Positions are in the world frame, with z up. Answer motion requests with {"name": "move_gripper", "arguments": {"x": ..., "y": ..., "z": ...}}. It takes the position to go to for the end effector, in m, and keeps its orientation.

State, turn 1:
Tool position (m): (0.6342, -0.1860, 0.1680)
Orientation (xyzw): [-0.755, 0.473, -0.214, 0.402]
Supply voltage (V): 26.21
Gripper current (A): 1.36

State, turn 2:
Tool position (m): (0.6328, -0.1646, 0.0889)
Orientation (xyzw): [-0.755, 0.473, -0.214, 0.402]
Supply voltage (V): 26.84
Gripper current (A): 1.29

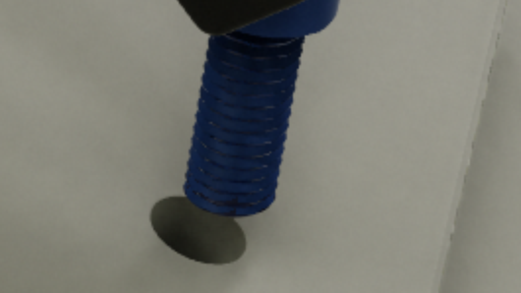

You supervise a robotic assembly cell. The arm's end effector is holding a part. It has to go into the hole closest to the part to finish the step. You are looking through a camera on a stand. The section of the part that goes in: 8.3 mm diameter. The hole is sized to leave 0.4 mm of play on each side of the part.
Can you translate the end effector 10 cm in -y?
{"name": "move_gripper", "arguments": {"x": 0.6328, "y": -0.2646, "z": 0.0889}}

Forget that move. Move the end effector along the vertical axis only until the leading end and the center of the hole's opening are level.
{"name": "move_gripper", "arguments": {"x": 0.6328, "y": -0.1646, "z": 0.0850}}
